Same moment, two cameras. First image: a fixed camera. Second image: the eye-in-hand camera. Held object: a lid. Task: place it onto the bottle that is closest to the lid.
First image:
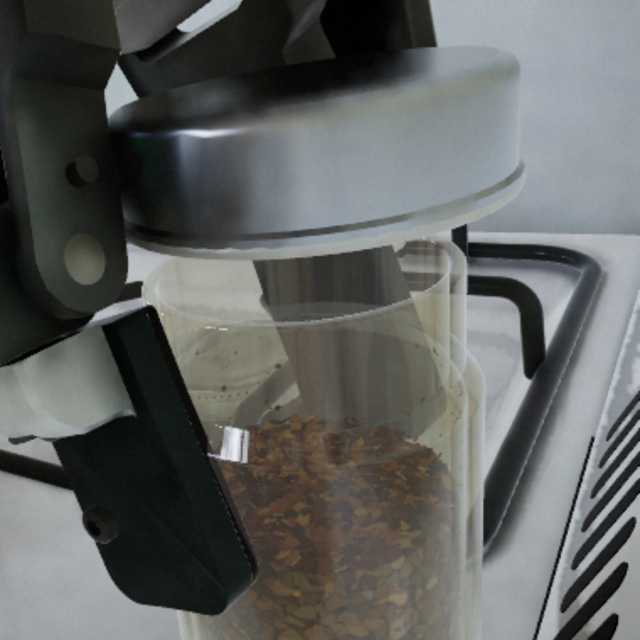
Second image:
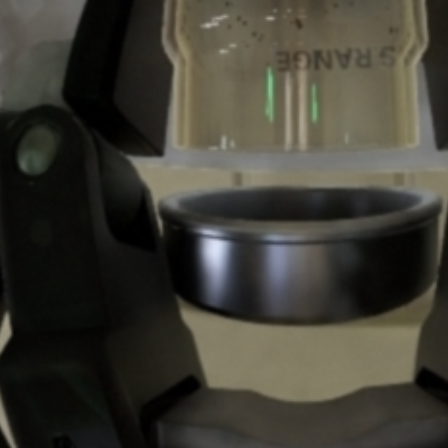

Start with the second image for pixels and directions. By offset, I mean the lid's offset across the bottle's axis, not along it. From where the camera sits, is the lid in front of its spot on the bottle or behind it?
behind
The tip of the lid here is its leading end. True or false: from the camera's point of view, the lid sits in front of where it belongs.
False
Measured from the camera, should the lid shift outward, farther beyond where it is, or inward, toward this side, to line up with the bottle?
Inward
